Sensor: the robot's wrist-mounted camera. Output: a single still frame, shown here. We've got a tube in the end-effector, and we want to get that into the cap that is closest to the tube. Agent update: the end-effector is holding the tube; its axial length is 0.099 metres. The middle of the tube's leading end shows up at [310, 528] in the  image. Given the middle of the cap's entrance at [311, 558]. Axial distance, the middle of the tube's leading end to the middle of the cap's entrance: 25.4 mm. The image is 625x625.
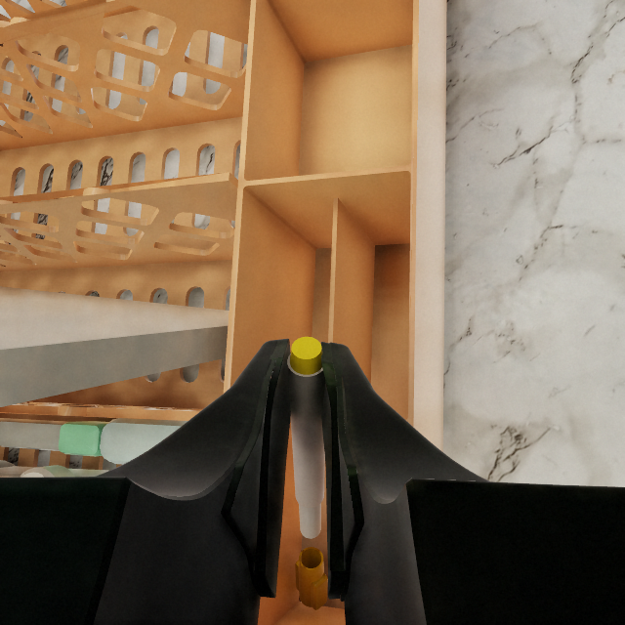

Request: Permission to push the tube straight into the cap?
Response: No. Tilt the tube's rear end 9° away from the viewer, pivoting on its leading end. Move the tube 3.3 mm away from the viewer. Then slide it straight in.
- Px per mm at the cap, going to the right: 2.5
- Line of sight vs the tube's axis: 24°
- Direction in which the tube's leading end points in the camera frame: [0.01, 0.71, 0.71]
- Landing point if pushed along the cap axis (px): [310, 566]
